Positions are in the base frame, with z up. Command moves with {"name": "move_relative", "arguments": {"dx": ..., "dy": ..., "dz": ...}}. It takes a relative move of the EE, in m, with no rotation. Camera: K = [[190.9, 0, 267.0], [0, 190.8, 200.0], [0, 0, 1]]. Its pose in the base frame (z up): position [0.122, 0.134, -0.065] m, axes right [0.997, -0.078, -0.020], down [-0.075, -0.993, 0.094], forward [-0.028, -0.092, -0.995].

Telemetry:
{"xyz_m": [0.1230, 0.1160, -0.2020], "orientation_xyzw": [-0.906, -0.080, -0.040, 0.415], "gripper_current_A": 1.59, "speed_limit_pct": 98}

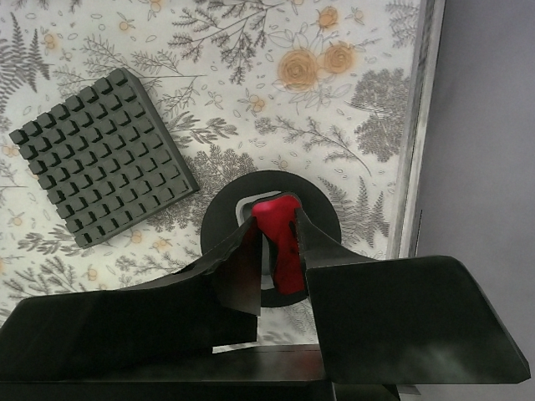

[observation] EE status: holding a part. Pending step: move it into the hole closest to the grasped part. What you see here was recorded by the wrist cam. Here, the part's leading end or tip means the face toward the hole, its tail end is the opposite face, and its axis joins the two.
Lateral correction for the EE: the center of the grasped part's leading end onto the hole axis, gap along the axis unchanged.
{"name": "move_relative", "arguments": {"dx": -0.0127, "dy": -0.0061, "dz": 0.0000}}
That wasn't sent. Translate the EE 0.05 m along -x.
{"name": "move_relative", "arguments": {"dx": -0.0500, "dy": 0.0000, "dz": 0.0000}}
